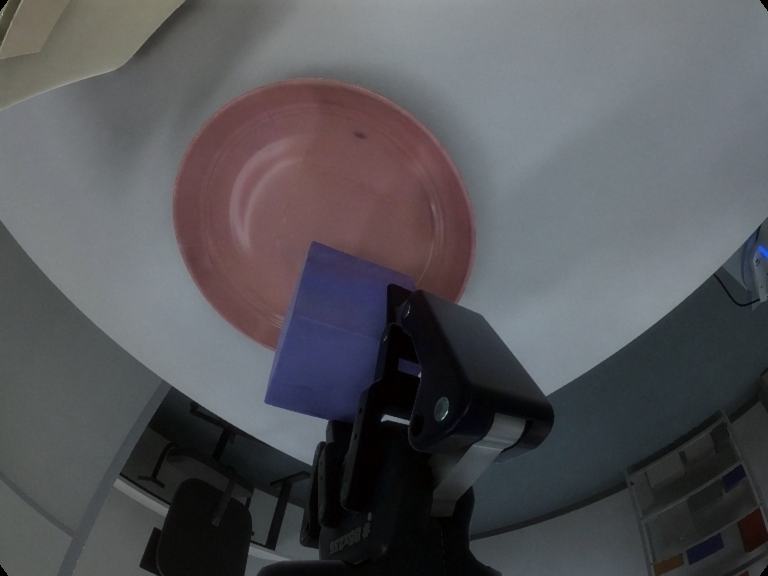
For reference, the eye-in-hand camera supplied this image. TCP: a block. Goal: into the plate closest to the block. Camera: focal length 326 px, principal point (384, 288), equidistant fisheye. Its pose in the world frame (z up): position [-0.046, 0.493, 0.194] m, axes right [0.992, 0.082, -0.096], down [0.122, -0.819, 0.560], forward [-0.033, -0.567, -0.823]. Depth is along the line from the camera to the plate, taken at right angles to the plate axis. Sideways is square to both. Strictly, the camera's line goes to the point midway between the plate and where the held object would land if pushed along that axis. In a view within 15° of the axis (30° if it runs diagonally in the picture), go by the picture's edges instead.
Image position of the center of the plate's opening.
(306, 251)
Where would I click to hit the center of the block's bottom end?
(344, 301)
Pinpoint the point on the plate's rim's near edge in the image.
(376, 97)
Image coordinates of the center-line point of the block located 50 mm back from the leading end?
(340, 366)
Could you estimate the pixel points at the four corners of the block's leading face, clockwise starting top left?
(312, 239), (414, 276), (370, 350), (282, 323)
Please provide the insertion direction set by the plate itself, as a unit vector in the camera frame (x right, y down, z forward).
[0.10, -0.56, 0.82]
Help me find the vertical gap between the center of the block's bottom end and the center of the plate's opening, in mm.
19.5 mm
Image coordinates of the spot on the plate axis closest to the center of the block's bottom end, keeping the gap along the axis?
(295, 267)
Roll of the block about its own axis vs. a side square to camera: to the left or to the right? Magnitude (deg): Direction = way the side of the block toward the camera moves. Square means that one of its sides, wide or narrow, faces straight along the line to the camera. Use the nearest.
right, 18 degrees
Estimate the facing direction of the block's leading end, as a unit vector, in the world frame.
[-0.15, -0.02, -0.99]
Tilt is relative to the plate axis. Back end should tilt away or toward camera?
away
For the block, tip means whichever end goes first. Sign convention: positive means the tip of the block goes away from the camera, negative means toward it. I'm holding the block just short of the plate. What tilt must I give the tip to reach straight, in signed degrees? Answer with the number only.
-4
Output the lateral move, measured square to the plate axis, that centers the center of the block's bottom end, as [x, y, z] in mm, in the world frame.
[-28.0, 18.8, 0.0]
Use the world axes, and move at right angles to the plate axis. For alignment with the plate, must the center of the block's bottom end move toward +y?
yes
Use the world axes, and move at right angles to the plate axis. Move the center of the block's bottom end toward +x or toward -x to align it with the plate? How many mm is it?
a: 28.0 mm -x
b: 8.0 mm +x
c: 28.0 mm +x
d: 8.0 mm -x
a
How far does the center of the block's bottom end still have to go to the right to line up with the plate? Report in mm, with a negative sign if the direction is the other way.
-32.9
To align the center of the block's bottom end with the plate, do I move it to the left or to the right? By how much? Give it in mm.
left, 32.9 mm
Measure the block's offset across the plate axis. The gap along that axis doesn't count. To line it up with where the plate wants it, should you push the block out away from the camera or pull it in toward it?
Pull in
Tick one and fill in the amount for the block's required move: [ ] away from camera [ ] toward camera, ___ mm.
Toward camera, 7.1 mm
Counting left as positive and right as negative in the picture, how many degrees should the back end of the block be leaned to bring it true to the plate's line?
8°
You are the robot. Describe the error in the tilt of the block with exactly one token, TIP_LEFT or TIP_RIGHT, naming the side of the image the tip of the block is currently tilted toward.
TIP_LEFT
